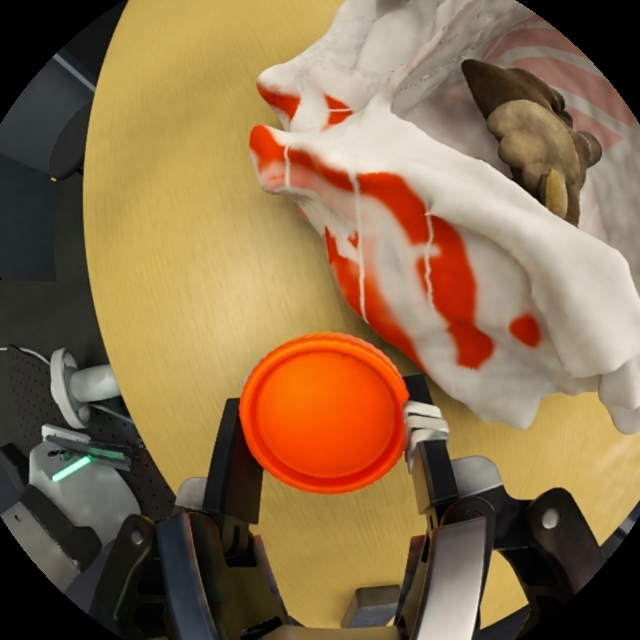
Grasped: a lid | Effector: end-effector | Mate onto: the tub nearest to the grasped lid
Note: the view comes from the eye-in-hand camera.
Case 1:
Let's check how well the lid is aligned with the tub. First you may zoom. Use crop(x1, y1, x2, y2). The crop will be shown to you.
crop(200, 280, 460, 540)
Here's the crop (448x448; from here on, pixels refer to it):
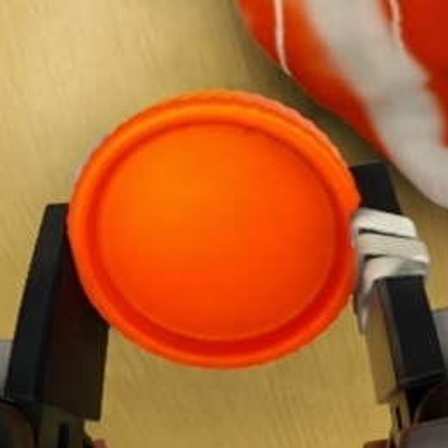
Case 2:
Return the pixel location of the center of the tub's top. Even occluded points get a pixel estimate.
(161, 212)
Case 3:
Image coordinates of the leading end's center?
(217, 230)
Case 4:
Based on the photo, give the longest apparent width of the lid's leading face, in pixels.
276
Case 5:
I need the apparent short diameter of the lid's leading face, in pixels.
253
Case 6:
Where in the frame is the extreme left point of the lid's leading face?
(84, 201)
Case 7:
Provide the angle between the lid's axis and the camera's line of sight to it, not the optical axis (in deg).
23
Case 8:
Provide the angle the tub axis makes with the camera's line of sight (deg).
23
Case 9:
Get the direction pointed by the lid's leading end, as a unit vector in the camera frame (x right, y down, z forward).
[0.13, -0.02, 0.99]
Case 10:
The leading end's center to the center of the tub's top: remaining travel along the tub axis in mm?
23.4 mm
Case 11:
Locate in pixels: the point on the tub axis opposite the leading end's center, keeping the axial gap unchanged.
(147, 257)
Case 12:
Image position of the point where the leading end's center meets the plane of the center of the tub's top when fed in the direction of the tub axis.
(216, 189)
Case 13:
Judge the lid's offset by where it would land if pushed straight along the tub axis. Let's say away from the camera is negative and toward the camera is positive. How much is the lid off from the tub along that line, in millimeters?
+8.0 mm
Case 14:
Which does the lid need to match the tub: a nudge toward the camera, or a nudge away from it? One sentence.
It needs a nudge away from the camera.
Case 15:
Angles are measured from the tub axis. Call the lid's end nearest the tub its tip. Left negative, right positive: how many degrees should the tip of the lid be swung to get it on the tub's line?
-7°
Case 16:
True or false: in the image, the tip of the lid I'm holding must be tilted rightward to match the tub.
False
